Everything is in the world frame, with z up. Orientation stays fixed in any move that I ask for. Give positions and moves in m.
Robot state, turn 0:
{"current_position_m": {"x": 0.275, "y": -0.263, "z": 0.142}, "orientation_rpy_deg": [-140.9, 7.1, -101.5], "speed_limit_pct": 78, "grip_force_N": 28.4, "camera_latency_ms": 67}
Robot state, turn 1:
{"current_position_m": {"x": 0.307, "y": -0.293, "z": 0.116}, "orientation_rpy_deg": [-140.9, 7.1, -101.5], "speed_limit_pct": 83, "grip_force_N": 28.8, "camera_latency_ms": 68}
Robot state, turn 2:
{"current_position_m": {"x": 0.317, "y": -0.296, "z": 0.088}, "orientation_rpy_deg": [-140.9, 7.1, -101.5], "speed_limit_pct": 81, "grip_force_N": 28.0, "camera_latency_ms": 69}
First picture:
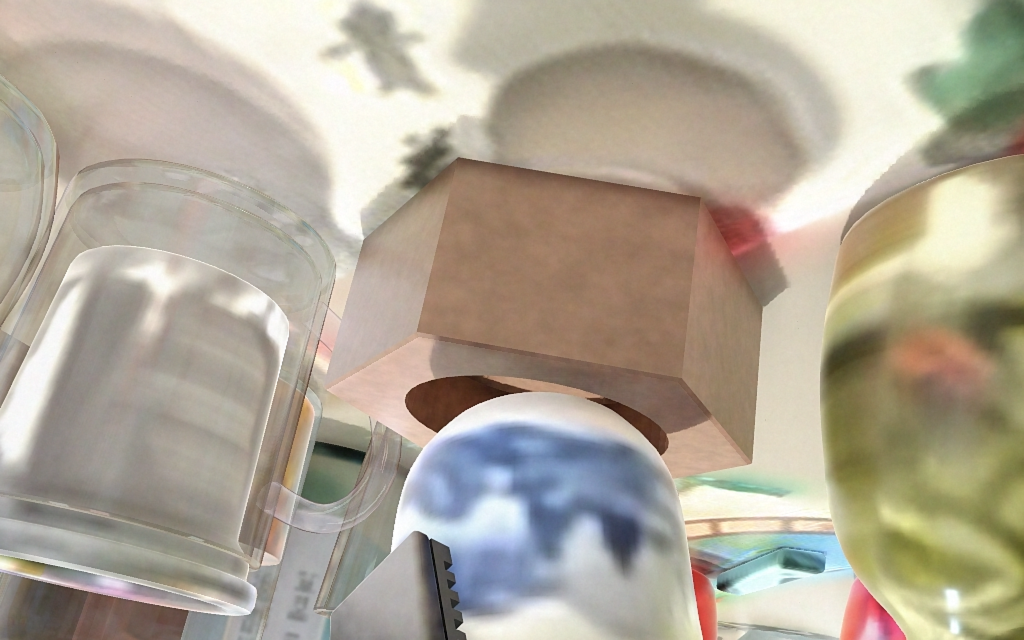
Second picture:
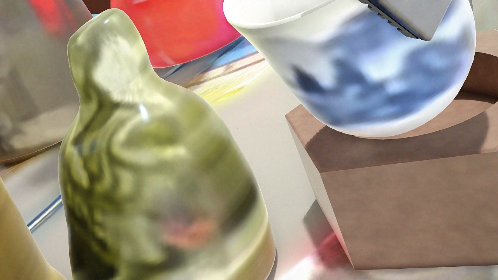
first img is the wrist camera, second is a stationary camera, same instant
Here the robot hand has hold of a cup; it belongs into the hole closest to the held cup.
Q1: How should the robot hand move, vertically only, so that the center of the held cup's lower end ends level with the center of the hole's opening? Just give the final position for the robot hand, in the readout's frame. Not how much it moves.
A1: {"x": 0.317, "y": -0.296, "z": 0.080}
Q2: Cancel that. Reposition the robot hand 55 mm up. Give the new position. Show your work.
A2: Now at {"x": 0.317, "y": -0.296, "z": 0.088}
Move by {"x": 0.000, "y": 0.000, "z": 0.055}
x: 0.317 + 0.000 = 0.317
y: -0.296 + 0.000 = -0.296
z: 0.088 + 0.055 = 0.143
=> {"x": 0.317, "y": -0.296, "z": 0.143}
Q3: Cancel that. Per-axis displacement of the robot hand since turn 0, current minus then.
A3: {"x": 0.042, "y": -0.033, "z": -0.054}
